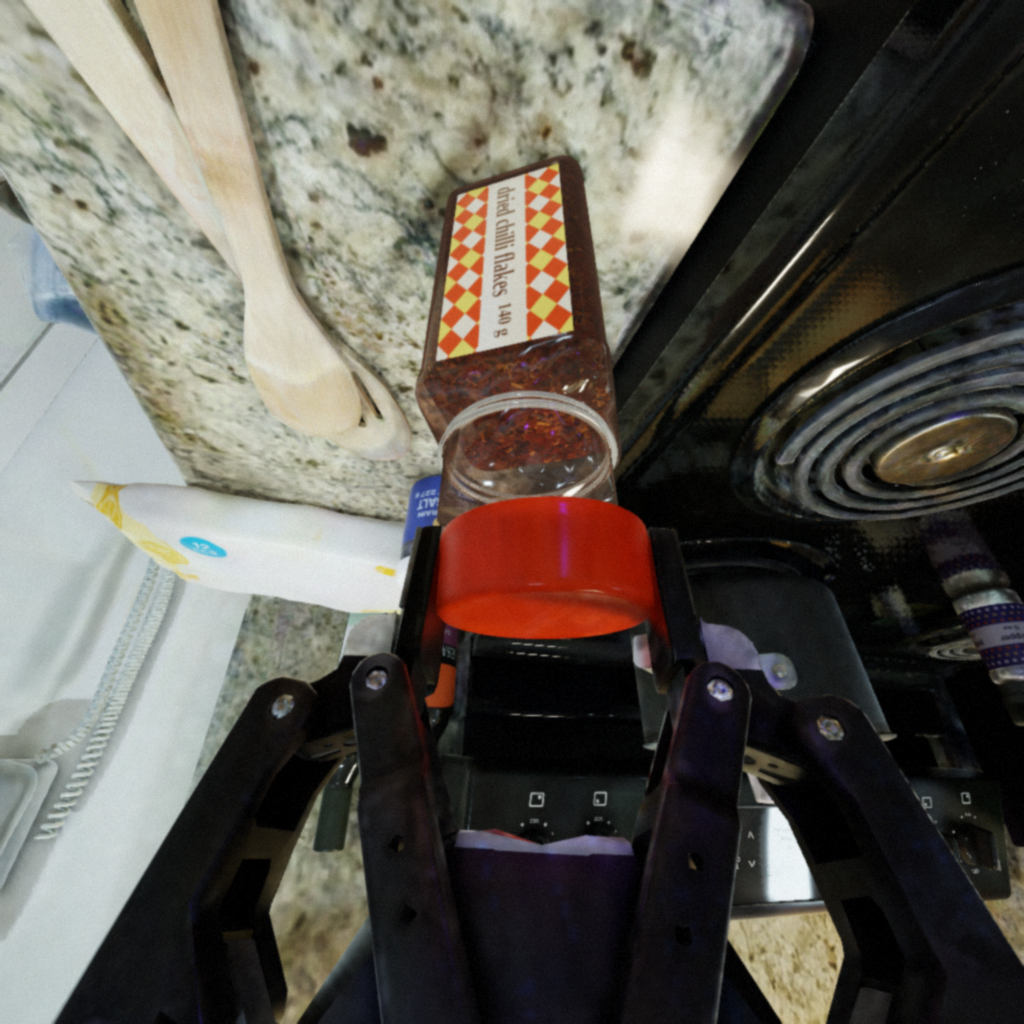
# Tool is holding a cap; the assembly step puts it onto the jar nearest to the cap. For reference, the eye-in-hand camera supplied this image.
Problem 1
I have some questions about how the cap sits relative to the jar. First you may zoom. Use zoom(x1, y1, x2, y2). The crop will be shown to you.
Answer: zoom(420, 370, 790, 740)
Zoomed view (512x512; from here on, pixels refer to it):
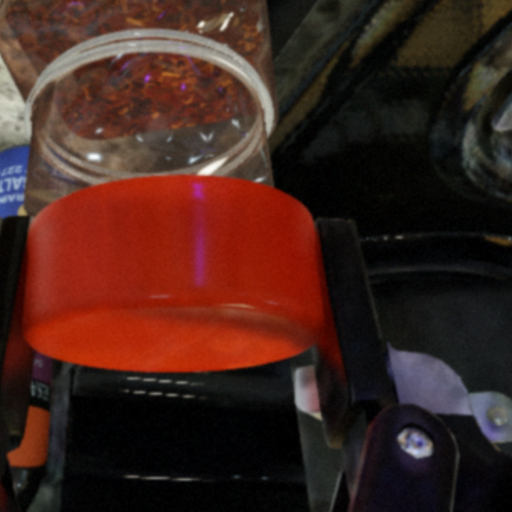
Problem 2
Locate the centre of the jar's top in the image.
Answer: (148, 212)
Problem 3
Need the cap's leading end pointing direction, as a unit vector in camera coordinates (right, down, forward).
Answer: [0.01, -0.90, 0.44]
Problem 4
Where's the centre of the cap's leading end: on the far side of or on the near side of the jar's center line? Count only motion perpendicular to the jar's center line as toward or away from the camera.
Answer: Far side
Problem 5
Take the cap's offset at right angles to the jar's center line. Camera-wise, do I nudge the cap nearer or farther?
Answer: nearer
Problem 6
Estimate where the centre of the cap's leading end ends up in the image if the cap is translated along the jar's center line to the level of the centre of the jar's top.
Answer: (168, 218)
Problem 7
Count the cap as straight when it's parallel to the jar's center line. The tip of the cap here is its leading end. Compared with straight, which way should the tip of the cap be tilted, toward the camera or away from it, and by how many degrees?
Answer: Away from the camera, 4°
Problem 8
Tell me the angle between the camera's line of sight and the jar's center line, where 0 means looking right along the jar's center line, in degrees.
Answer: 61
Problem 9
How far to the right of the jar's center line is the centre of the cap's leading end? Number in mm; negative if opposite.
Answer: 4.0
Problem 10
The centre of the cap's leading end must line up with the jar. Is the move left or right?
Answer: Left
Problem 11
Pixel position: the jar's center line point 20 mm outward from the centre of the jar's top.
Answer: (149, 306)
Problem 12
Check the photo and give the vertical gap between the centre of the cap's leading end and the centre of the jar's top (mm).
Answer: 4.4
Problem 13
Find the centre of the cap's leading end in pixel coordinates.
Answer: (169, 237)
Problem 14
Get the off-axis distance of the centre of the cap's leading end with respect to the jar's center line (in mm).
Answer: 4.7
